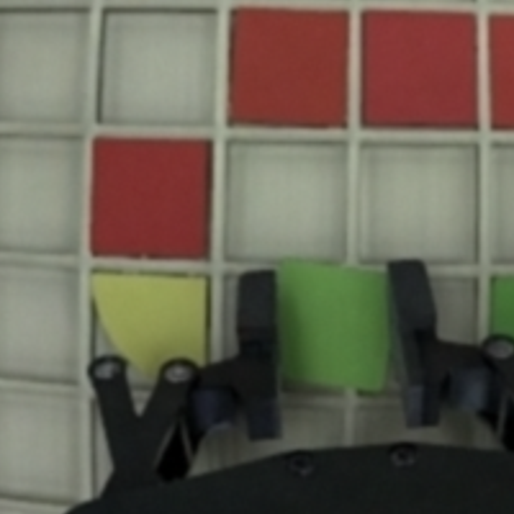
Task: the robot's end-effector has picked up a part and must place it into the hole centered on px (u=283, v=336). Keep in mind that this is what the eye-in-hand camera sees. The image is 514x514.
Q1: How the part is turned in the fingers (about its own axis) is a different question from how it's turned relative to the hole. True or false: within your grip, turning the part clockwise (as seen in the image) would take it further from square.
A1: True
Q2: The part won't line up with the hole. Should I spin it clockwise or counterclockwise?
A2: Spin it 8° counterclockwise.
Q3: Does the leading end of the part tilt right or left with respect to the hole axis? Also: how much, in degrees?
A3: Can't tell exactly from this view: probably between 4° left and 32° right. A closer look or another angle would help.
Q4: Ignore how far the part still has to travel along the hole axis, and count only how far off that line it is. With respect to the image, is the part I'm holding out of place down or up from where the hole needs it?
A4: up
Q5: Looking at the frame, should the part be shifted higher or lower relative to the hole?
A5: Lower
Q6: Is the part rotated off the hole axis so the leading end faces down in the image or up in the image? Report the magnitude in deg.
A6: Hard to tell from this view: somewhere between 7° up and 29° down. I'd look again from closer, or from another side.
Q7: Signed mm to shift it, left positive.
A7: 10.3 mm
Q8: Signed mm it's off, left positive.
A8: -10.3 mm
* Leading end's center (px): (331, 324)
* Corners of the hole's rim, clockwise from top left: (223, 274), (346, 276), (344, 397), (221, 394)
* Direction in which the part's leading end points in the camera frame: [0.03, 0.16, 0.99]
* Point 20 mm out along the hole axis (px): (283, 351)
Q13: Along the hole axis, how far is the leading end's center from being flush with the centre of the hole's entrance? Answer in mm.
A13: Can't tell exactly when looking along the axis: about 0 to 3 mm. A side view would help.
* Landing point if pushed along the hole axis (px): (331, 323)
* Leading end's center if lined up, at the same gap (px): (283, 337)
